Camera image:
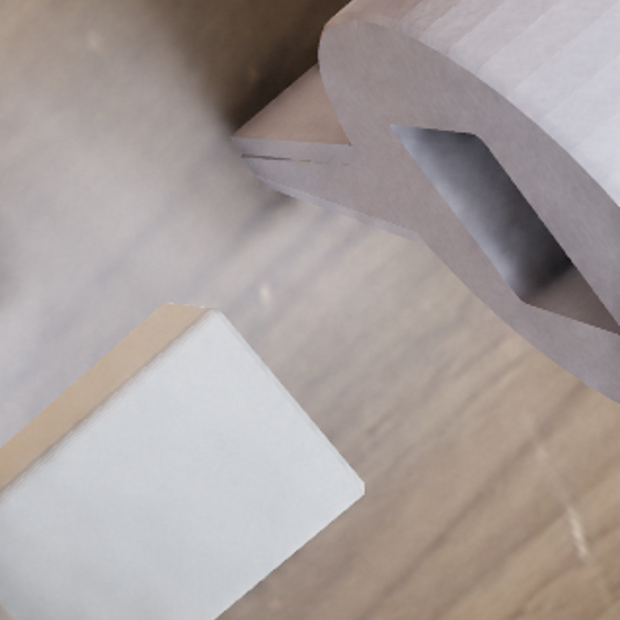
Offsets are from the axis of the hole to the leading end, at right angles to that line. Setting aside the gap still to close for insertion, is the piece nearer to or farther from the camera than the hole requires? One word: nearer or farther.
nearer
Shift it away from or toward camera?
Away
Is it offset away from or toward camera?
Toward
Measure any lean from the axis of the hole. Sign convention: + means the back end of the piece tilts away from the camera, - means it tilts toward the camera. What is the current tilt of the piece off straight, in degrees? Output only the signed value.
-3.6
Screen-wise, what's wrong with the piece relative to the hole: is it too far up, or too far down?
It's too far up on the screen.
